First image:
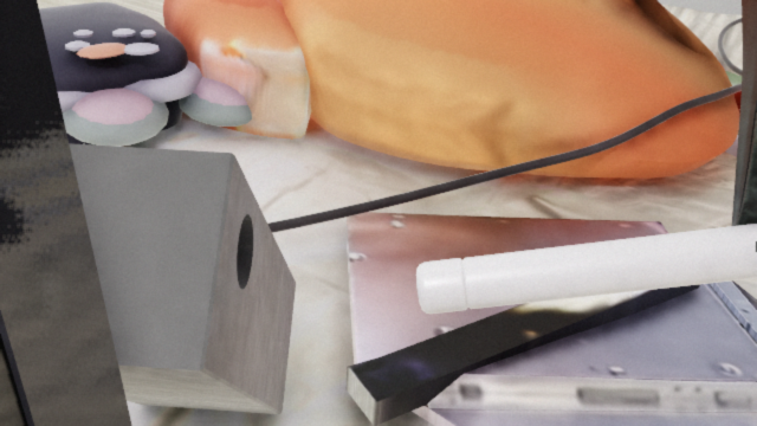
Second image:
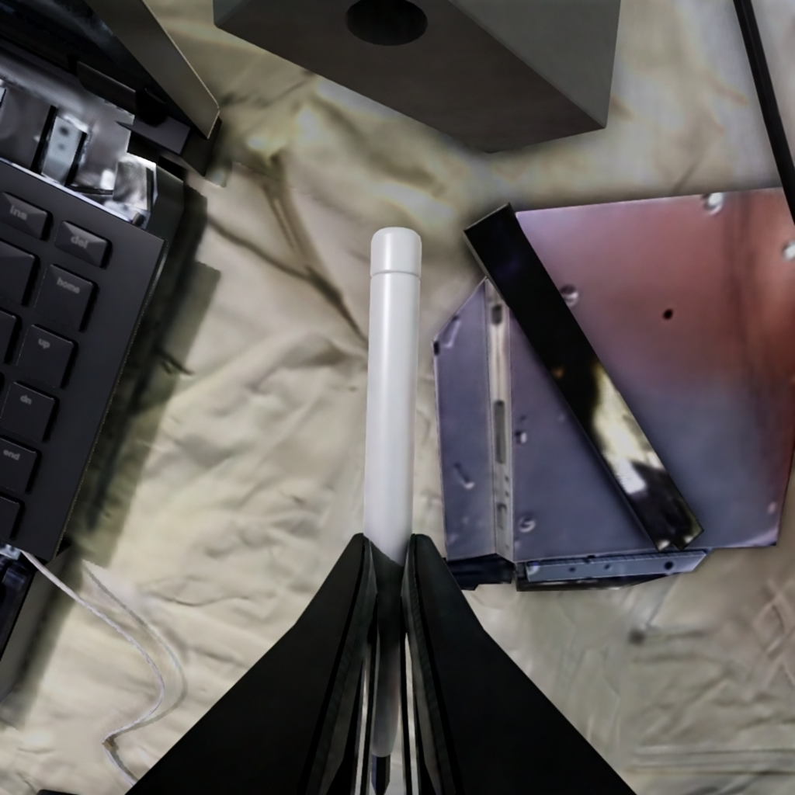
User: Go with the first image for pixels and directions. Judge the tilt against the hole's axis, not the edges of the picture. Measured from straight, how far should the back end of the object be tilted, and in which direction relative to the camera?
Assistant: 7°, away from the camera
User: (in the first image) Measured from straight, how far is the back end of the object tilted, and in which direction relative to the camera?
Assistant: 7°, toward the camera
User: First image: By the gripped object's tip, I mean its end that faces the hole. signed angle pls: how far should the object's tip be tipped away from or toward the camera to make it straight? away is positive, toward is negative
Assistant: -7°
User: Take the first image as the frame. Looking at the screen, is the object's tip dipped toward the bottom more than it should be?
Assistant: Yes
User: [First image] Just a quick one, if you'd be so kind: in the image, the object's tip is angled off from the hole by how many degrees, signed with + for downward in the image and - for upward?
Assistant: +10°
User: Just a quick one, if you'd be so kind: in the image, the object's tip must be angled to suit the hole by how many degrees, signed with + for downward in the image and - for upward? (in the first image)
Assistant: -10°
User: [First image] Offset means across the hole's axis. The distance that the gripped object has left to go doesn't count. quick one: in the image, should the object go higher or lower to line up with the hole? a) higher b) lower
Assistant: a
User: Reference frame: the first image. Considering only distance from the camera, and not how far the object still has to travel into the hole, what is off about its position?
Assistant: It is too far from the camera
